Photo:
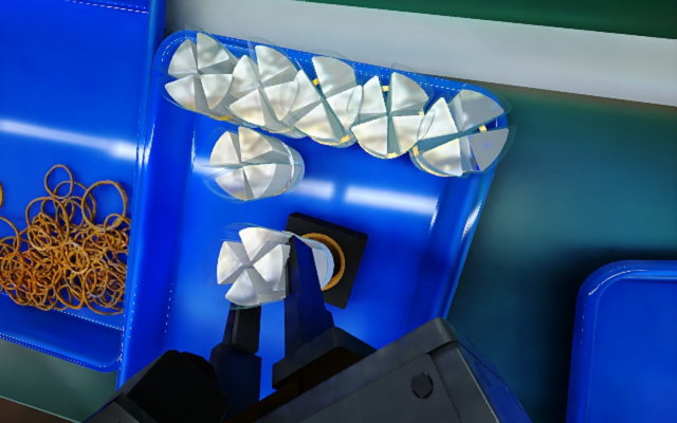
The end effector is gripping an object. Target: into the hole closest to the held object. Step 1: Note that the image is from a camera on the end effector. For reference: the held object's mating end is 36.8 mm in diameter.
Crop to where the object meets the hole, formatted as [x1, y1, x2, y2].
[170, 190, 360, 380]
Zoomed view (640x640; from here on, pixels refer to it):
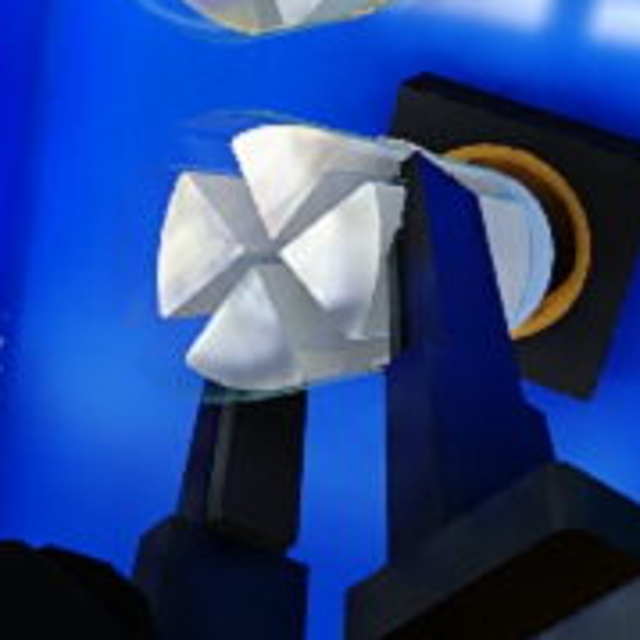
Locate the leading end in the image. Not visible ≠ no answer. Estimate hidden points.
(480, 254)
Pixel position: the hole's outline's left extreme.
(405, 239)
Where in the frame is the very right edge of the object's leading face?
(555, 258)
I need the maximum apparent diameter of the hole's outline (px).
175 px
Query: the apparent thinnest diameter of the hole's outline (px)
164 px
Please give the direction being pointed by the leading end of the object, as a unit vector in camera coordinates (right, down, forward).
[0.41, 0.19, 0.89]
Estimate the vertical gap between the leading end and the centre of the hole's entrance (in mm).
7.7 mm
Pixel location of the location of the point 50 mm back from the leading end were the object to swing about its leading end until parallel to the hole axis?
(407, 352)
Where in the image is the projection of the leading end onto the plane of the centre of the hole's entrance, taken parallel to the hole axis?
(488, 243)
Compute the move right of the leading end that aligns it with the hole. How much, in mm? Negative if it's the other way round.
+0.4
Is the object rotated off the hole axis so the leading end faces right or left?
Right
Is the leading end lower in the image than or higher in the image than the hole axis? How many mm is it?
0.0 mm
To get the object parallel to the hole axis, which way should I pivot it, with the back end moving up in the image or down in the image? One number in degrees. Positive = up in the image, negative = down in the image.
-18
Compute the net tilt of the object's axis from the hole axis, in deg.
24°
